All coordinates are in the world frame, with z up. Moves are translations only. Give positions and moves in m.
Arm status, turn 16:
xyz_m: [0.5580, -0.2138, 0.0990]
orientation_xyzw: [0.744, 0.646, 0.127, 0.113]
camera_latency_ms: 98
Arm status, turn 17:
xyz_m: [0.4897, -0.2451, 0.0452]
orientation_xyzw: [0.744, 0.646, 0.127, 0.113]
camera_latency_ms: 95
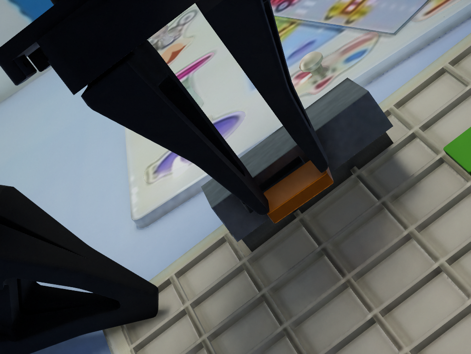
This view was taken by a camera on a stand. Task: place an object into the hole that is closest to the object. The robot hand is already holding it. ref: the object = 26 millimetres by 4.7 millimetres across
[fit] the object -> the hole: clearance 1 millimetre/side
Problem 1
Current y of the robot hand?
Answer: -0.2451

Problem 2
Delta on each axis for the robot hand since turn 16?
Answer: [-0.0683, -0.0313, -0.0538]

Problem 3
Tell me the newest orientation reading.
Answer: [0.744, 0.646, 0.127, 0.113]
